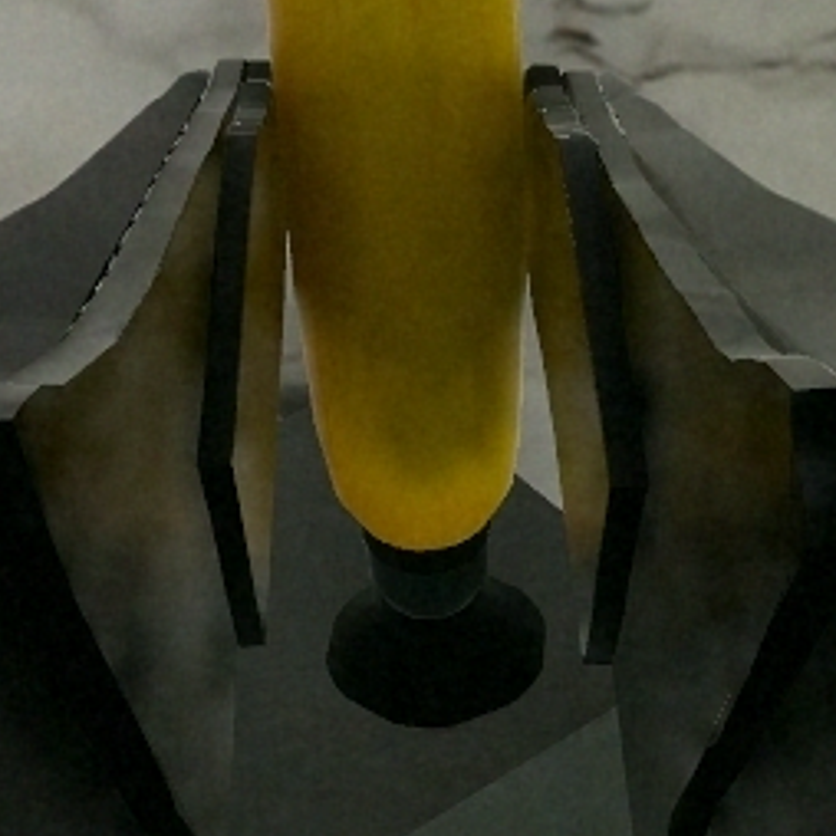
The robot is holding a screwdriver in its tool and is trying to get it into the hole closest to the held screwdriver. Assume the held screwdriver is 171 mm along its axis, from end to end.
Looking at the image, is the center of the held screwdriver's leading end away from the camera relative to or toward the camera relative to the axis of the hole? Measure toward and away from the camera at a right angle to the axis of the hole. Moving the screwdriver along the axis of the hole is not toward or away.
Toward

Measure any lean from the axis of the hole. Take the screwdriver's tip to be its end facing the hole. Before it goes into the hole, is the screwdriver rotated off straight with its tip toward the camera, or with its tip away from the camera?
It's rotated with its tip away from the camera.

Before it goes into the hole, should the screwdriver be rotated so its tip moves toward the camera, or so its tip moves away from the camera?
It should be rotated so its tip moves toward the camera.

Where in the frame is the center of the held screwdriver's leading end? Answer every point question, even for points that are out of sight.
x=430, y=589

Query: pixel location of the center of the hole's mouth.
x=436, y=642

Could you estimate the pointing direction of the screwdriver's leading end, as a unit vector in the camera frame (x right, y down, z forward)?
[0.03, 0.79, 0.61]

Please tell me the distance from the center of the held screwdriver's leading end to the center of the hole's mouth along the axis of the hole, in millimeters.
10.6 mm

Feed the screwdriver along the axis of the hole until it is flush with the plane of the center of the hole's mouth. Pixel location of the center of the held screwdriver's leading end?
x=436, y=664
